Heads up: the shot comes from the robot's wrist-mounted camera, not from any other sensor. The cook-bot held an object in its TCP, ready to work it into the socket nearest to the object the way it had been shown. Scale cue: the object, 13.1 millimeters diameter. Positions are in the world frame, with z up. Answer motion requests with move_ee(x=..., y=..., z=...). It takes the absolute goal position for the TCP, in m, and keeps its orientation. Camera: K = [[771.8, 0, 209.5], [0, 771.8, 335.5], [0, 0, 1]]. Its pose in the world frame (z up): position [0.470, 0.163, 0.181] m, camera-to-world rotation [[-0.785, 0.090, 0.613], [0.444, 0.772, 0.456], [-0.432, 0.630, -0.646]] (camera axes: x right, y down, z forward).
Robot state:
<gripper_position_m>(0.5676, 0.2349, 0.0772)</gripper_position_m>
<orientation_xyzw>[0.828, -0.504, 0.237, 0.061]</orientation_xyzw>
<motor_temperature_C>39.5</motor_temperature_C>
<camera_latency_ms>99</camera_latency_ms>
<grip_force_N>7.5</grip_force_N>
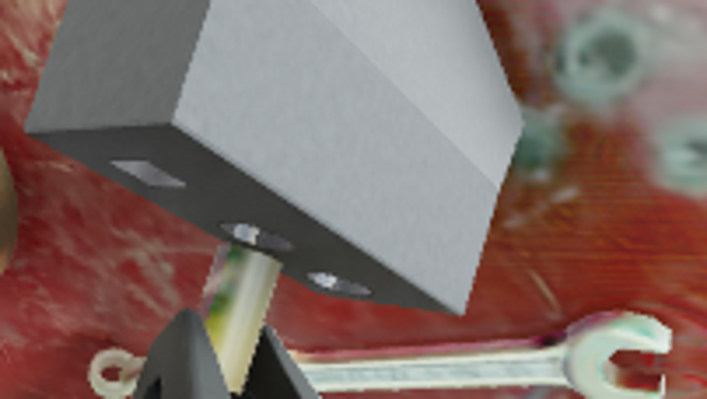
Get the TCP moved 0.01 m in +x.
move_ee(x=0.5776, y=0.2349, z=0.0772)
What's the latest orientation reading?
[0.828, -0.504, 0.237, 0.061]
